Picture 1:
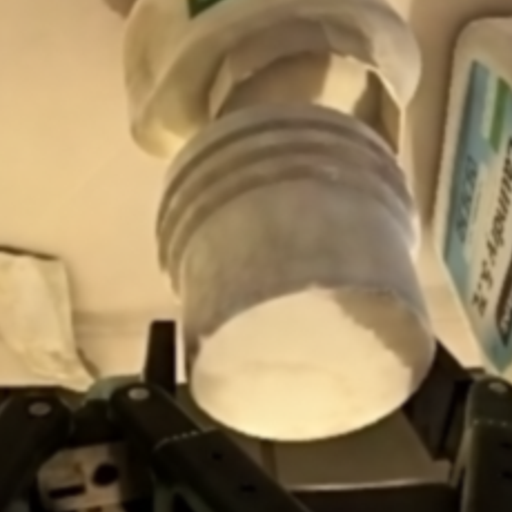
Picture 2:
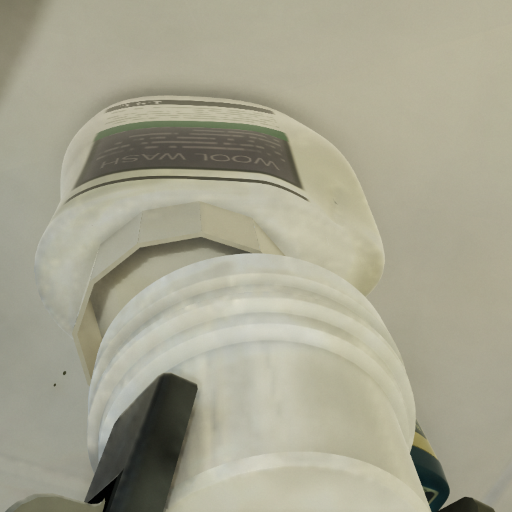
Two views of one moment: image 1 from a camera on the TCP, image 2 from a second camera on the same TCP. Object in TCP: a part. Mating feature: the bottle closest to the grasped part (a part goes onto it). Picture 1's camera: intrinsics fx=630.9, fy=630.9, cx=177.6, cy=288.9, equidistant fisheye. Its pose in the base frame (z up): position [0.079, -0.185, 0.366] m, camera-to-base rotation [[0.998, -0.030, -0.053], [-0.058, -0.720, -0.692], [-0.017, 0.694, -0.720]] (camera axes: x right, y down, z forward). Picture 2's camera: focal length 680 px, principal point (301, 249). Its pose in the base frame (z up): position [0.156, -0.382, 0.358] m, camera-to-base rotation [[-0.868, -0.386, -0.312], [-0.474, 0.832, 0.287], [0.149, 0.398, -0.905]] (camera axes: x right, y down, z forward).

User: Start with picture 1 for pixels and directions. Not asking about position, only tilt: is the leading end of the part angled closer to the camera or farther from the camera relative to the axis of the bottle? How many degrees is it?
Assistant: Closer, 0.2°

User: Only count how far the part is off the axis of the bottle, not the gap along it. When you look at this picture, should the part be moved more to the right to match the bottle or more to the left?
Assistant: right

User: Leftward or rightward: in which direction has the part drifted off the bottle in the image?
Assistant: Leftward

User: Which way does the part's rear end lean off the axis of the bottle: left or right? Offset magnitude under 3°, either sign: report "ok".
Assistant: ok

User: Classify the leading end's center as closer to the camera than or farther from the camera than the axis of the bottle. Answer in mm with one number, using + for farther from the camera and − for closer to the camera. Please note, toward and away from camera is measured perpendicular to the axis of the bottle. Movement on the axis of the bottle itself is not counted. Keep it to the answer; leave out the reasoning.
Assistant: 5.0

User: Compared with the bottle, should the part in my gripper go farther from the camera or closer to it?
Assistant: It should go closer to the camera.
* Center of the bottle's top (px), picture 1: (310, 140)
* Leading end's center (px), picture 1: (283, 208)
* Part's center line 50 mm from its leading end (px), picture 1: (306, 333)
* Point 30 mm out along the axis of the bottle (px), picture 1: (325, 193)
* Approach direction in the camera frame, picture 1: [0.02, -0.69, 0.72]
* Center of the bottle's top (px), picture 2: (192, 338)
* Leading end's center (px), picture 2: (248, 382)
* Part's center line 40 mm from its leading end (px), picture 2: (264, 497)
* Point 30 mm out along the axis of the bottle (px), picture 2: (193, 401)
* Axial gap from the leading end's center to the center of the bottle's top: 26.2 mm
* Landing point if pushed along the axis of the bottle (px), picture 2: (241, 329)
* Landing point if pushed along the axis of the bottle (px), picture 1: (274, 161)
